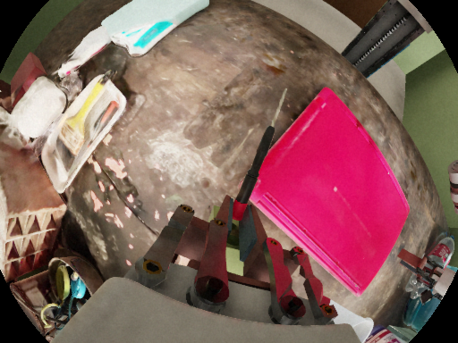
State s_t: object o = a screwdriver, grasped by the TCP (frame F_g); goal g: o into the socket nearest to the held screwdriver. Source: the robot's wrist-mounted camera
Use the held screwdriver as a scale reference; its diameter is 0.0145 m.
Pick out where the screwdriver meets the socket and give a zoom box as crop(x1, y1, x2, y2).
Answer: crop(190, 170, 290, 270)
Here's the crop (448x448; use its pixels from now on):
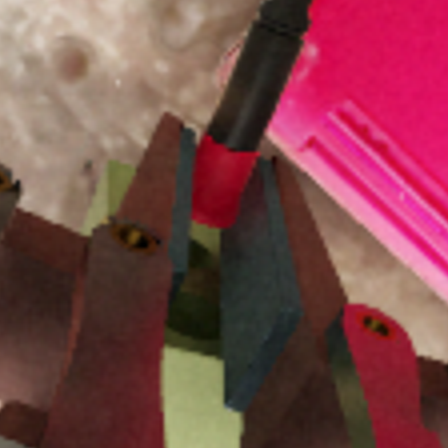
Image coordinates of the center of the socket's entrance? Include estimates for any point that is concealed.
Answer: x=177, y=247
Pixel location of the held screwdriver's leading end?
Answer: x=201, y=210
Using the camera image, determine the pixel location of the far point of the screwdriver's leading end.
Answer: x=205, y=199
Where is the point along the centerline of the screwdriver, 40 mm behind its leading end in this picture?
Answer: x=280, y=26
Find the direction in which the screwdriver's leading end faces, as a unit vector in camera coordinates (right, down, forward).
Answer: [-0.37, 0.92, 0.12]
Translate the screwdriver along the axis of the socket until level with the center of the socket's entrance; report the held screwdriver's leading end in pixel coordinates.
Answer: x=182, y=256
